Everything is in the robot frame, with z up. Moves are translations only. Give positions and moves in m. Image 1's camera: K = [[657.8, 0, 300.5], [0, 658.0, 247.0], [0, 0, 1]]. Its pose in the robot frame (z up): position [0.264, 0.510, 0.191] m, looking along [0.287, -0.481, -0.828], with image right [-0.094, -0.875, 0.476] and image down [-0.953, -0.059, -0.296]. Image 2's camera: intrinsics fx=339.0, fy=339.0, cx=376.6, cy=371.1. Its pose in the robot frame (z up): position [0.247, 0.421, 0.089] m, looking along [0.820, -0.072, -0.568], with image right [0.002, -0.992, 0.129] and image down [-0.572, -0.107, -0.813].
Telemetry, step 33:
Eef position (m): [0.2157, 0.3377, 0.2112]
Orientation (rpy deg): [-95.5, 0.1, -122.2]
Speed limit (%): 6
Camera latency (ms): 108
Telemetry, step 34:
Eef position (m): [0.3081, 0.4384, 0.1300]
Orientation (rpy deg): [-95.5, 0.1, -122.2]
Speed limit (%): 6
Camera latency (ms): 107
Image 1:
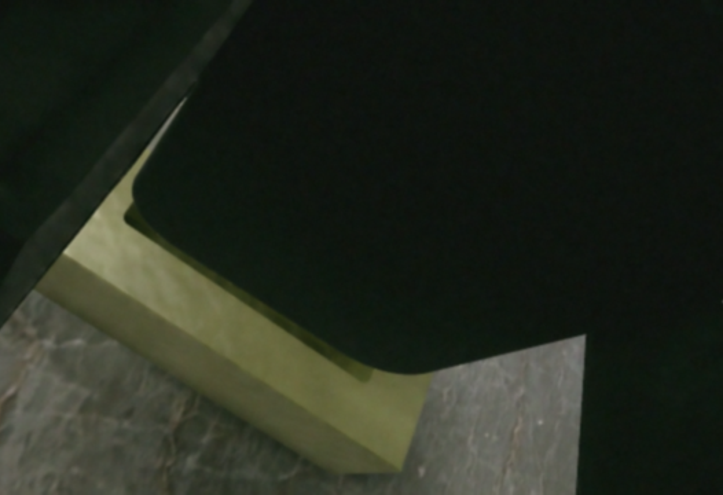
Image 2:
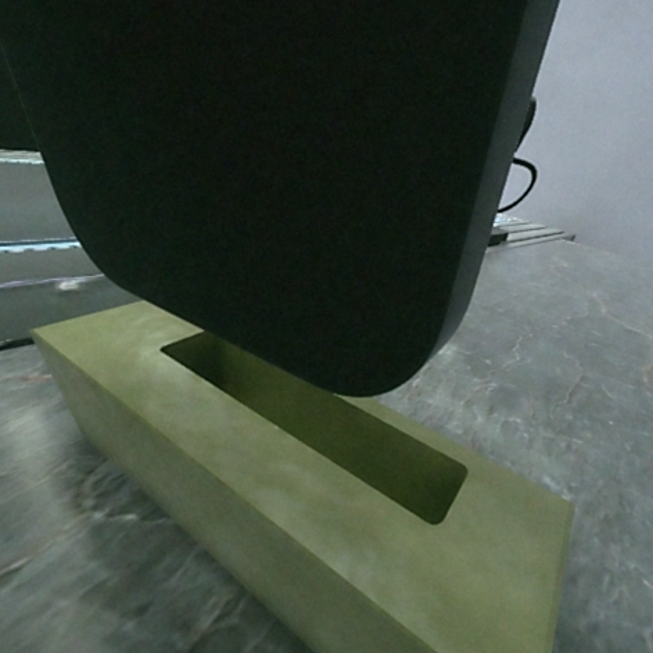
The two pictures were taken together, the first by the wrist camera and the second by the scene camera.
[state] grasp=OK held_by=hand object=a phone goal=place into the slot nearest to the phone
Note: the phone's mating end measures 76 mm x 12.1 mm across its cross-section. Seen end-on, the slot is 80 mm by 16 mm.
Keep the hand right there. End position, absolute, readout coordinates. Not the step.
[0.3081, 0.4384, 0.1300]

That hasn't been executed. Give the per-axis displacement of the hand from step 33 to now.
[0.0924, 0.1007, -0.0812]

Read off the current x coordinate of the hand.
0.3081 m

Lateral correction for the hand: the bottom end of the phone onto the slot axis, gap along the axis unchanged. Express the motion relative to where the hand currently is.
[0.0058, -0.0091, 0.0000]
